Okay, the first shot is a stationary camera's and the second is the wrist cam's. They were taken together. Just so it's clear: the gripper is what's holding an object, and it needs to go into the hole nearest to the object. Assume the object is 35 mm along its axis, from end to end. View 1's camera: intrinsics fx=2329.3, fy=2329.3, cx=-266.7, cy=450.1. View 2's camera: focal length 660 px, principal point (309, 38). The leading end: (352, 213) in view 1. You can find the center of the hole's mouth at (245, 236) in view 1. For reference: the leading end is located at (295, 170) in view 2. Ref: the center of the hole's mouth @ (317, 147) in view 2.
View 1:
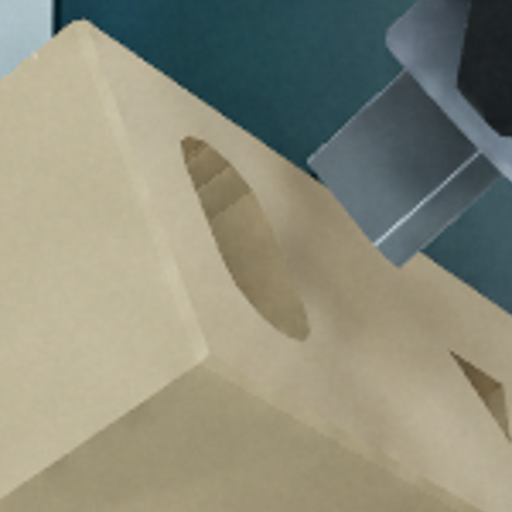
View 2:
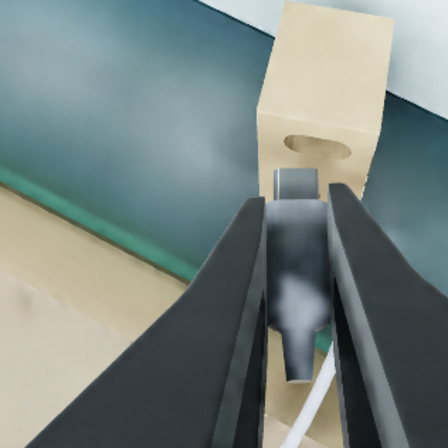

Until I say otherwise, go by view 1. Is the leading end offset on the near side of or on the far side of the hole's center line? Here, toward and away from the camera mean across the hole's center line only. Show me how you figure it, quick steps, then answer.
View 1: leading end at (352, 213), hole at (245, 236)
View 2: leading end at (295, 170), hole at (317, 147)
Let g be the gap along the axis, d the offset away from view 1's camera, and s the offset downward in view 1
s ≈ 2.1 mm
In view 1 it looks 4.8 mm out along the axis: 0.95 g + 0.31 d = 4.8
In view 2 it looks -3.1 mm across the axis (right is positive): 0.64 d - 0.77 s = -3.1
Solving: g = 5.8 mm, d = -2.3 mm
Answer: near side
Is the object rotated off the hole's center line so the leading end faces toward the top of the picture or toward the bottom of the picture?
down
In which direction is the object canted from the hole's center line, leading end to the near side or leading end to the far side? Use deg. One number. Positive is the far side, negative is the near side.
-9
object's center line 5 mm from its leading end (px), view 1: (432, 141)
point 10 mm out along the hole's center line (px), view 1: (409, 120)
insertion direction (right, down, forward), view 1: [-0.69, 0.52, 0.51]
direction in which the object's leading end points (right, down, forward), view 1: [-0.66, 0.66, 0.36]
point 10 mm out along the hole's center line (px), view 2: (308, 196)
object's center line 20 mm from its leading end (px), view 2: (297, 284)
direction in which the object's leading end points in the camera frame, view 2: [-0.03, -0.83, 0.56]
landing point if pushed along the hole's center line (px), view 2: (301, 143)
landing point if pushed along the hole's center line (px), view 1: (258, 279)
